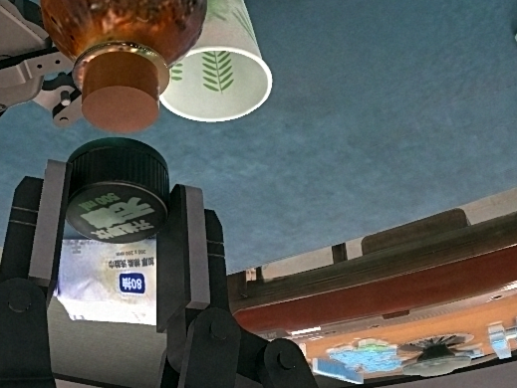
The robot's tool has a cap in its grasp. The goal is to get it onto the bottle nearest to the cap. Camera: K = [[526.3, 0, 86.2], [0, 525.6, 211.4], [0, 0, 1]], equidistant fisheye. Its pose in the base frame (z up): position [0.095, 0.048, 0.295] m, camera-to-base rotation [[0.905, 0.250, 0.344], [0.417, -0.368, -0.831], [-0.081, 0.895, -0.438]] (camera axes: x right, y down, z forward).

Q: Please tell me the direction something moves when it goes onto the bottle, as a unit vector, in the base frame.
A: [0.00, 0.00, -1.00]
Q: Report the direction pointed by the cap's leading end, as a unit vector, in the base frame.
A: [0.07, -0.17, -0.98]
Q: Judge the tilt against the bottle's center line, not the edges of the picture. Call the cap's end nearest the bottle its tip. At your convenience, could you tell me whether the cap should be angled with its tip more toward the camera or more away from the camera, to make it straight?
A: Toward
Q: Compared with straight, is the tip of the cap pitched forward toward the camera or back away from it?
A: The tip is pitched back away from the camera.
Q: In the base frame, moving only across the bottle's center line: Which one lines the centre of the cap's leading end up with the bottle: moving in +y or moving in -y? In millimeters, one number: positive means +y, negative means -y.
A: 0
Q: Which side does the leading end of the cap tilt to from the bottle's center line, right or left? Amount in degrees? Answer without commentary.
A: left, 1°
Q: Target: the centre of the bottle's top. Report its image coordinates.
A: (120, 111)
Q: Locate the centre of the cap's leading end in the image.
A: (117, 172)
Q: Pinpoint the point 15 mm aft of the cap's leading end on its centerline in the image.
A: (115, 213)
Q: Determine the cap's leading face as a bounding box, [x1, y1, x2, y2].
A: [65, 136, 168, 203]
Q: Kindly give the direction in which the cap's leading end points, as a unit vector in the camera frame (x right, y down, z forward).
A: [0.07, -0.80, 0.59]
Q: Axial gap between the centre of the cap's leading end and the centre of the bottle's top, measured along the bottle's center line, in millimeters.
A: 23 mm
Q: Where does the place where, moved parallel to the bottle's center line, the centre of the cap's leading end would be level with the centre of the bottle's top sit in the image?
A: (120, 111)
